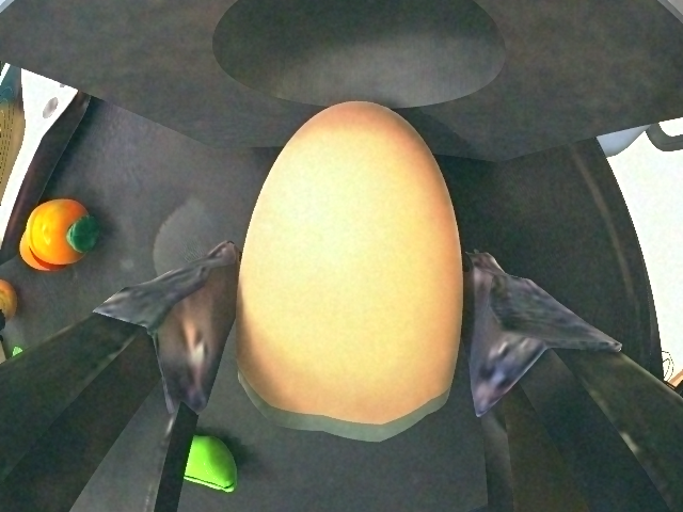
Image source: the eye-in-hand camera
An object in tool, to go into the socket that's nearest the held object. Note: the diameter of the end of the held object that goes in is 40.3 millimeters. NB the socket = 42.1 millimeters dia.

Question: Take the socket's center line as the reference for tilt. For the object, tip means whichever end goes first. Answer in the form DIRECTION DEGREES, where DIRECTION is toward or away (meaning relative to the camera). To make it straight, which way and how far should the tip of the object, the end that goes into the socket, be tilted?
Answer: away 2
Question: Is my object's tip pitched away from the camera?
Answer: No.
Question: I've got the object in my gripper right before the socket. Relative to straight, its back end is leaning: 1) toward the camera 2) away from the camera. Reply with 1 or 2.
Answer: 2
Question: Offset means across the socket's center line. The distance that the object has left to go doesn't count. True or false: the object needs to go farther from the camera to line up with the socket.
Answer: False
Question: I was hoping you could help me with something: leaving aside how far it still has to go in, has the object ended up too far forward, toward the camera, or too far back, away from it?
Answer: back
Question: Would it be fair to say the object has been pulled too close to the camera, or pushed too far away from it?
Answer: pushed
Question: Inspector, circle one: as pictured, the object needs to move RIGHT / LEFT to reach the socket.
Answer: Left
